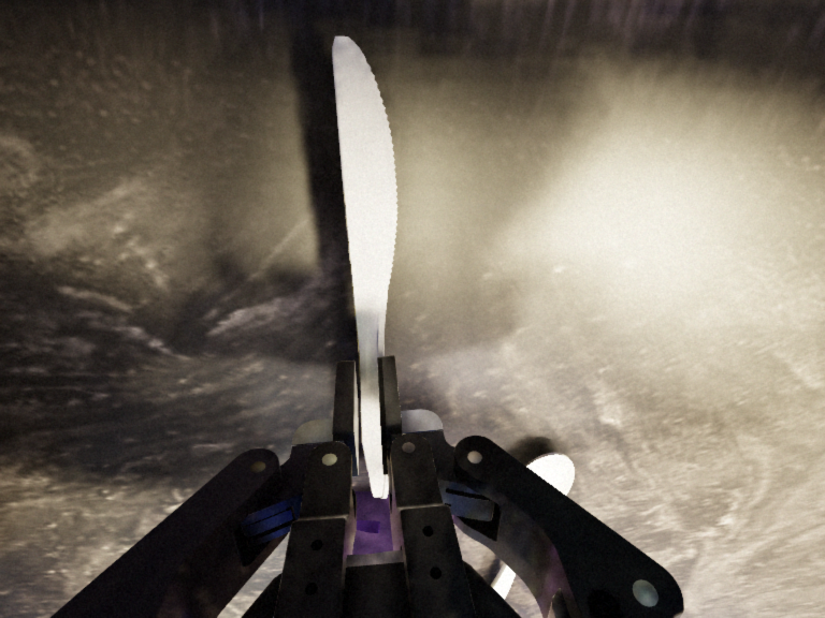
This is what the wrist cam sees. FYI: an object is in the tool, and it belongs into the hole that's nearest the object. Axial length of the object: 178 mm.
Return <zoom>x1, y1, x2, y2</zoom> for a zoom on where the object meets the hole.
<zoom>290, 430, 440, 580</zoom>
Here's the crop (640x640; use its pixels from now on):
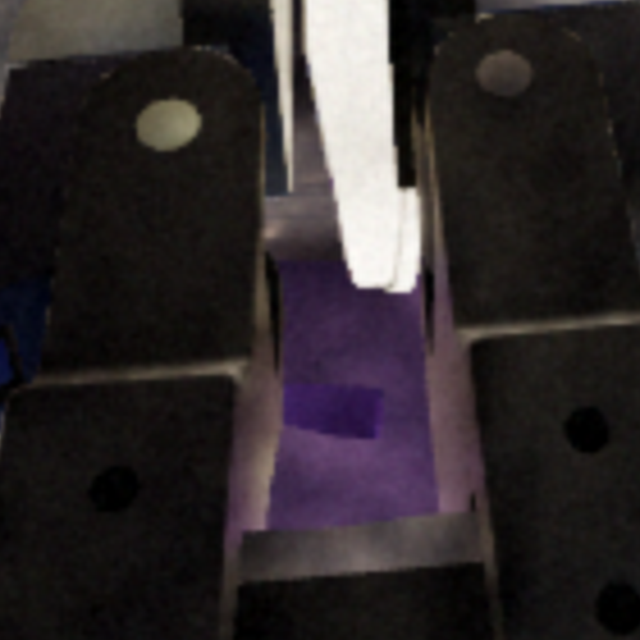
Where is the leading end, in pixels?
(383, 280)
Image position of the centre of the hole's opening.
(323, 411)
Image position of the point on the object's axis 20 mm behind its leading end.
(377, 148)
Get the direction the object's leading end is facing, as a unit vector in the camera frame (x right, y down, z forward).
[-0.01, 0.88, 0.48]
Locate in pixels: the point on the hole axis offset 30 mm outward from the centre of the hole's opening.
(352, 221)
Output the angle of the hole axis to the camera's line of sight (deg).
36
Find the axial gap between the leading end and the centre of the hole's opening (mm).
19.3
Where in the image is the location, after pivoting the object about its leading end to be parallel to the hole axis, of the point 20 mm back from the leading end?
(405, 146)
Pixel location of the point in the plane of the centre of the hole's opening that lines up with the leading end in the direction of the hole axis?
(364, 398)
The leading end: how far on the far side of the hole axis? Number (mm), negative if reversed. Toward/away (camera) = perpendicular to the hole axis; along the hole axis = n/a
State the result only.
+2.3
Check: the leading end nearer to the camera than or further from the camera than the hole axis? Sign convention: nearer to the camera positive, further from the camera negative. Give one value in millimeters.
-2.3
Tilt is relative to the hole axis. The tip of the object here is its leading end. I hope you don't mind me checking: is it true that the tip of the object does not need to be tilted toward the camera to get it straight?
No
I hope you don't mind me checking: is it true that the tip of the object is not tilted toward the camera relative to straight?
Yes
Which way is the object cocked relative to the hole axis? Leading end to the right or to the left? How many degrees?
8° right
